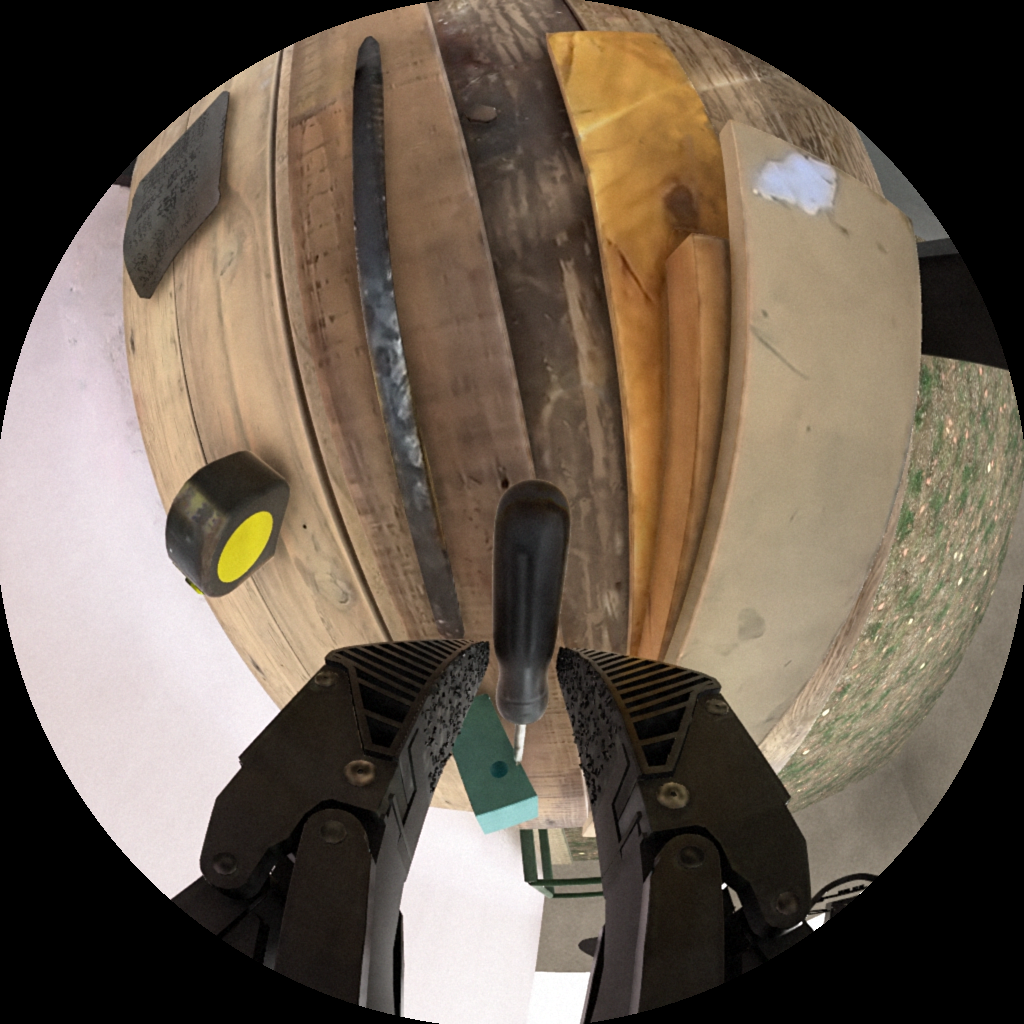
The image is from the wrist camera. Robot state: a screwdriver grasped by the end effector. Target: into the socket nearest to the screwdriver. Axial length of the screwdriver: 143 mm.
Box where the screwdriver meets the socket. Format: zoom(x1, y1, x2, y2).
zoom(480, 690, 580, 790)
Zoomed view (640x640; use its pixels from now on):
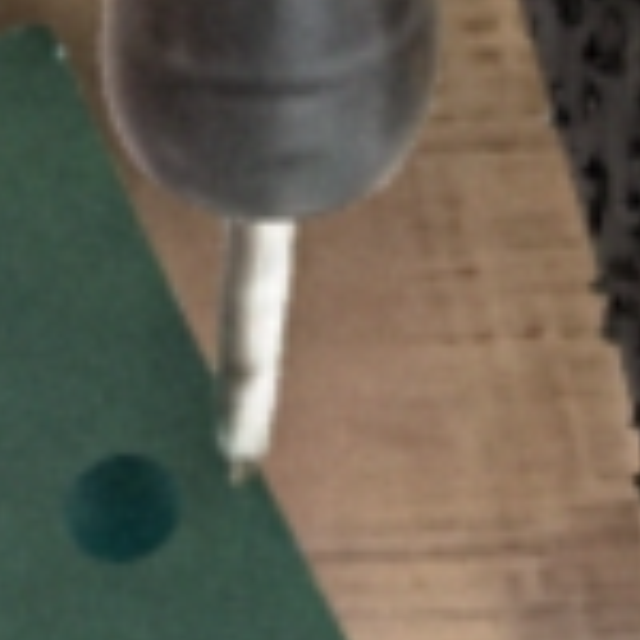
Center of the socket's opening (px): (123, 507)
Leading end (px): (238, 479)
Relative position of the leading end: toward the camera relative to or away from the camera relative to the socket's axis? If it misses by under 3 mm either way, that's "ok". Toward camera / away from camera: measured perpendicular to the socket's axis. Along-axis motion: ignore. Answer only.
ok
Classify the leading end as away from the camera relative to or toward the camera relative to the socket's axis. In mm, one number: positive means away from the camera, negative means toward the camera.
+1
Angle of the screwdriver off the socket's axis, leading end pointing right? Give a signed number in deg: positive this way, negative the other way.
-5
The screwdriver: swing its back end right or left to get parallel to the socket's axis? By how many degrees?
5° left
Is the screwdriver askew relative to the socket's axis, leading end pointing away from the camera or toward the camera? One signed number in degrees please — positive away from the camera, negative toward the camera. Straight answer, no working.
+2
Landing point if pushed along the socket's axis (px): (239, 484)
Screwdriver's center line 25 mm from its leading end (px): (252, 334)
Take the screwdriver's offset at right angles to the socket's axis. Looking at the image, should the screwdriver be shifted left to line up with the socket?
Yes
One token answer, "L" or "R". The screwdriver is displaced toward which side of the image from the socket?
R
